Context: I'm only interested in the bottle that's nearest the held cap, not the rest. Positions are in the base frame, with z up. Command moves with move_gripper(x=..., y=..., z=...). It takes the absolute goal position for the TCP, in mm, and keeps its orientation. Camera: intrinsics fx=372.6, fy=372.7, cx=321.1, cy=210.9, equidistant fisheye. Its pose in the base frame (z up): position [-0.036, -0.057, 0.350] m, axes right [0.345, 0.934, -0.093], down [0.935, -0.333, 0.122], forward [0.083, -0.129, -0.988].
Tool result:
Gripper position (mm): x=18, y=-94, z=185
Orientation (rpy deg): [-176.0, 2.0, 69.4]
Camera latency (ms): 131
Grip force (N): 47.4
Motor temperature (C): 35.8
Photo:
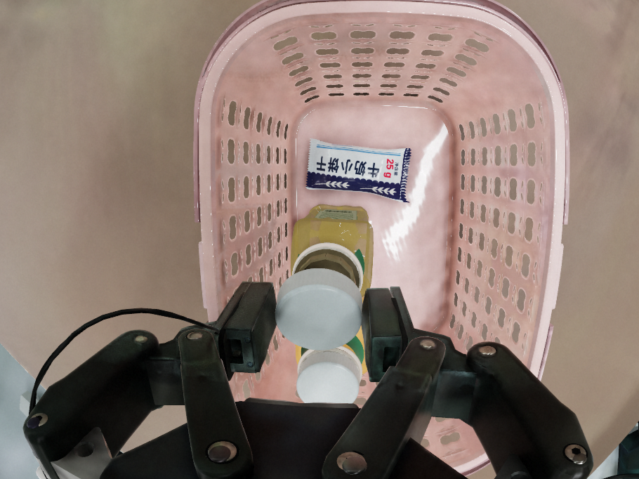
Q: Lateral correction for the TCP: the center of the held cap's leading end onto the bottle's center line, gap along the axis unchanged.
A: move_gripper(x=21, y=-96, z=185)

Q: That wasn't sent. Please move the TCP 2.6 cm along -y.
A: move_gripper(x=18, y=-120, z=185)
